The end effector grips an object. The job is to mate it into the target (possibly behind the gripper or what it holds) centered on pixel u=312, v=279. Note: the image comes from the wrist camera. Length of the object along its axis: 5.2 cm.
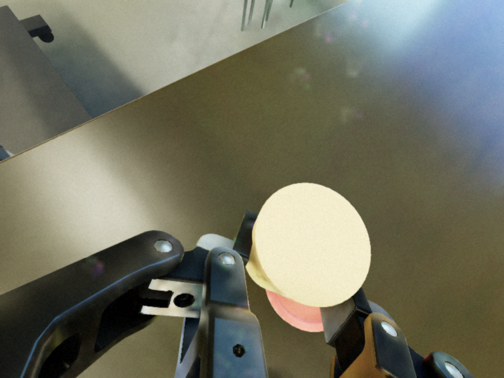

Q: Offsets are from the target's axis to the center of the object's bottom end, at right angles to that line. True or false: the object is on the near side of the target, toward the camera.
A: True
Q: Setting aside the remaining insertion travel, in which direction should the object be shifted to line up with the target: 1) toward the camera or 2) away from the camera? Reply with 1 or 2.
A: 2
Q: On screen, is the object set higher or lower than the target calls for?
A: higher
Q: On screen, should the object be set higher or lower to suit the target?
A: lower
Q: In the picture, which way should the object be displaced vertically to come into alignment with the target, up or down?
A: Down
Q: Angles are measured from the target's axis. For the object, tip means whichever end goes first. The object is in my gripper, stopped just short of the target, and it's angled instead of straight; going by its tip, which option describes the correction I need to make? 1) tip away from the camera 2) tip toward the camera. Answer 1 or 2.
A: 1
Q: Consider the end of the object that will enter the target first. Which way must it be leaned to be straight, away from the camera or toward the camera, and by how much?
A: Away from the camera, 2°
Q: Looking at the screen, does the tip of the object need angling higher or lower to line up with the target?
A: Higher
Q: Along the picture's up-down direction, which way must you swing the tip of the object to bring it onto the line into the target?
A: Upward
